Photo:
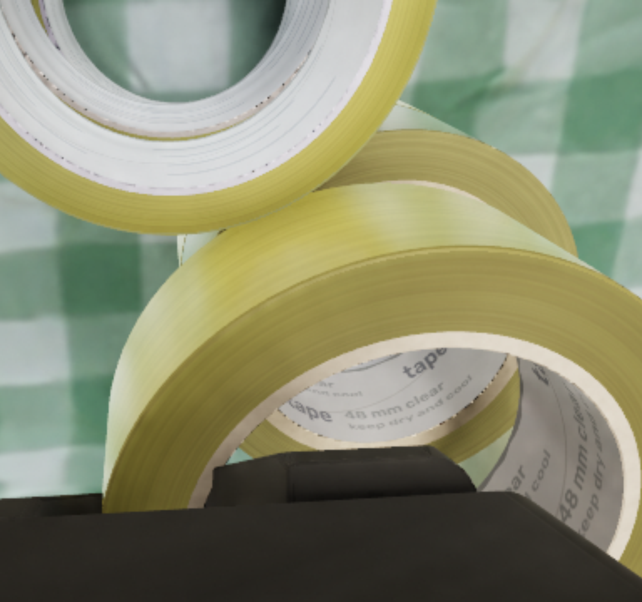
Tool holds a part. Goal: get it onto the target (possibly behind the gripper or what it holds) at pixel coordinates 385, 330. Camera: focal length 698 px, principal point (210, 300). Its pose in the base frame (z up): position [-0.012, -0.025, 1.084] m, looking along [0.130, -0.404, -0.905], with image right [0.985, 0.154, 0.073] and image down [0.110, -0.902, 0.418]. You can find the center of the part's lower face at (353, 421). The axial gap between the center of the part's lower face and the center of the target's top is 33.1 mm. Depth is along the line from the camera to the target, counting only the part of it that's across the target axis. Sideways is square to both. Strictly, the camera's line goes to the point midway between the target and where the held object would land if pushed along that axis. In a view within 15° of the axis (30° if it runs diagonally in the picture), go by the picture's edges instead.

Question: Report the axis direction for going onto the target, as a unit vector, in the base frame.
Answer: [0.00, 0.00, -1.00]
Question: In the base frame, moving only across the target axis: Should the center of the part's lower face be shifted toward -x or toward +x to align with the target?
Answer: +x
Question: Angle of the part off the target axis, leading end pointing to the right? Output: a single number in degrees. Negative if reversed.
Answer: -1
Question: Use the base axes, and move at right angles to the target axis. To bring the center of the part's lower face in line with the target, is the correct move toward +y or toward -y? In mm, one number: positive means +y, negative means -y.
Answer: 9
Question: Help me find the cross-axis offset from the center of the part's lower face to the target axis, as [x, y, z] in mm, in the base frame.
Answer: [15.8, 8.8, 0.0]
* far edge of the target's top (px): (456, 466)
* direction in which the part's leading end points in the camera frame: [-0.09, -0.40, 0.91]
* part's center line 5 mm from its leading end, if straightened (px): (359, 433)
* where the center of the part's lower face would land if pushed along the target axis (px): (323, 352)
